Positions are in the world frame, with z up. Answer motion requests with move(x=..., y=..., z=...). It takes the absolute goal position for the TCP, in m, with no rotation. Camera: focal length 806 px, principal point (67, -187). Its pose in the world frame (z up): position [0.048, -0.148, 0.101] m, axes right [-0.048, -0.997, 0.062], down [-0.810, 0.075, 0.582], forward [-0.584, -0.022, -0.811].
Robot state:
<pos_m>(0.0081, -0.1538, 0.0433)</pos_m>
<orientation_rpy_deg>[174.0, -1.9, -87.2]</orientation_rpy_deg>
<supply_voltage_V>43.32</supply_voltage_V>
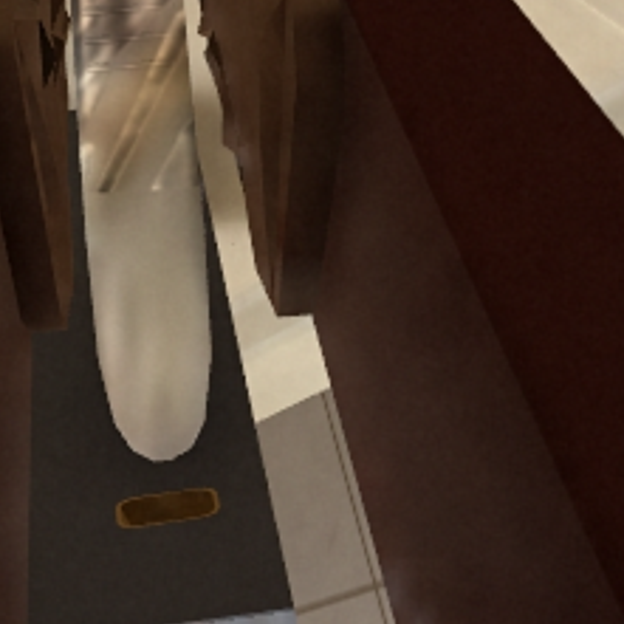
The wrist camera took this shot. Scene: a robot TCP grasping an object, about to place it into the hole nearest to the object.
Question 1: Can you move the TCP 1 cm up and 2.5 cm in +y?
move(x=0.0081, y=-0.1288, z=0.0533)
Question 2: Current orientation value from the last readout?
[174.0, -1.9, -87.2]
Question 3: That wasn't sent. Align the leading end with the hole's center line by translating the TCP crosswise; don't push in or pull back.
move(x=0.0076, y=-0.1508, z=0.0411)
